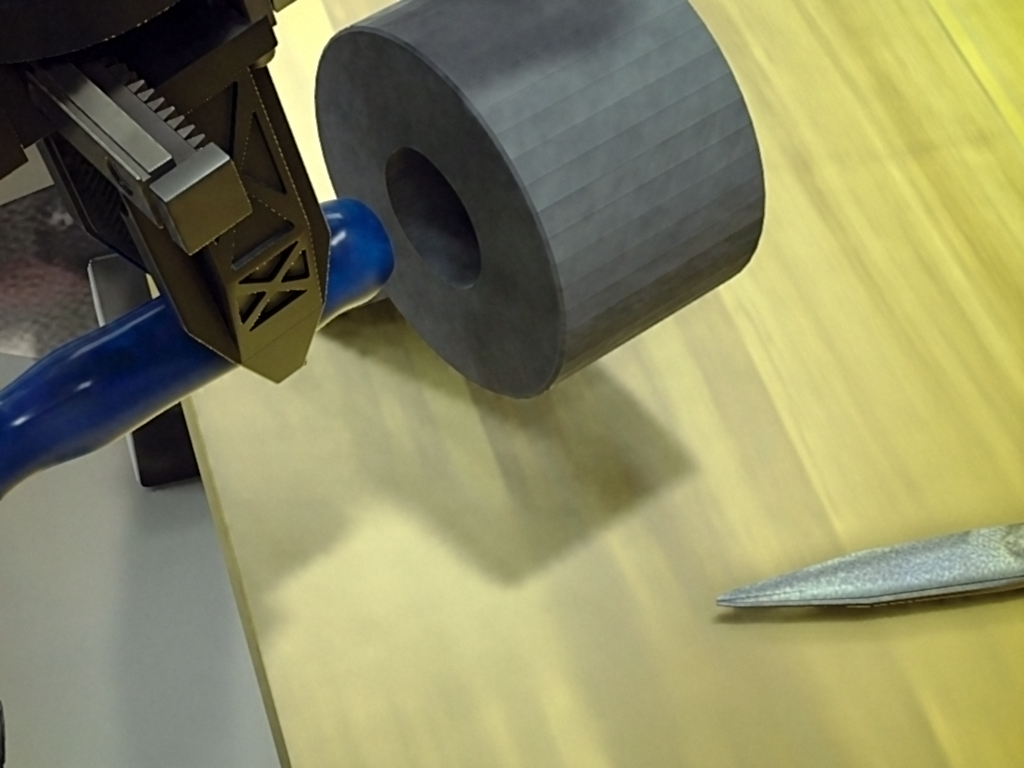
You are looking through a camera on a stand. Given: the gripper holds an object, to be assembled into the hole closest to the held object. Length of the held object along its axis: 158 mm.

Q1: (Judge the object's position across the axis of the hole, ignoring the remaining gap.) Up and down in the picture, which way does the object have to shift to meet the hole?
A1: Down
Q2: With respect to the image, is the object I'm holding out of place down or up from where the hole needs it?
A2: up
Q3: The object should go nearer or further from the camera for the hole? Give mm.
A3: Further, 2.2 mm.
